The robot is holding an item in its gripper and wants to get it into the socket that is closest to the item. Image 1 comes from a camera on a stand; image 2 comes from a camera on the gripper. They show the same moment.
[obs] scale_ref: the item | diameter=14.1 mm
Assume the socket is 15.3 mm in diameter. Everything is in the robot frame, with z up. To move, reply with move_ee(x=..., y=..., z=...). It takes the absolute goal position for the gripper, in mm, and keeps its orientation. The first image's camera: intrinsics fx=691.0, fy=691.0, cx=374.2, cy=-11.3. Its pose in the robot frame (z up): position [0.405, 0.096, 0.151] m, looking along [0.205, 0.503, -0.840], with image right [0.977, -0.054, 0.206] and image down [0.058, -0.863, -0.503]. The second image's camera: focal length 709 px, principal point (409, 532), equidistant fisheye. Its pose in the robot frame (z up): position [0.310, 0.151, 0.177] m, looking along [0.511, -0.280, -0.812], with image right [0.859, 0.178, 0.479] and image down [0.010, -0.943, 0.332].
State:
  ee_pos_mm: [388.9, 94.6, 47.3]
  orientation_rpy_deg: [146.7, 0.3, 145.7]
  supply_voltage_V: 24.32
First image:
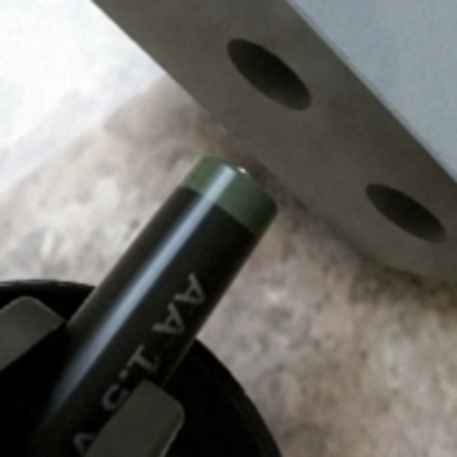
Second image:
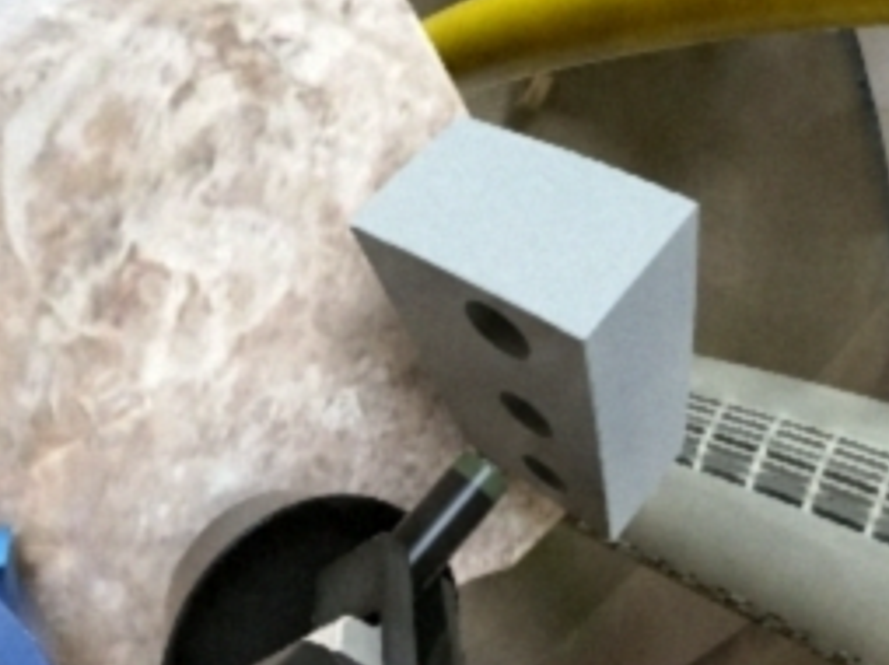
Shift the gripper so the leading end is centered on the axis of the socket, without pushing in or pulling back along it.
move_ee(x=384.4, y=97.8, z=53.3)
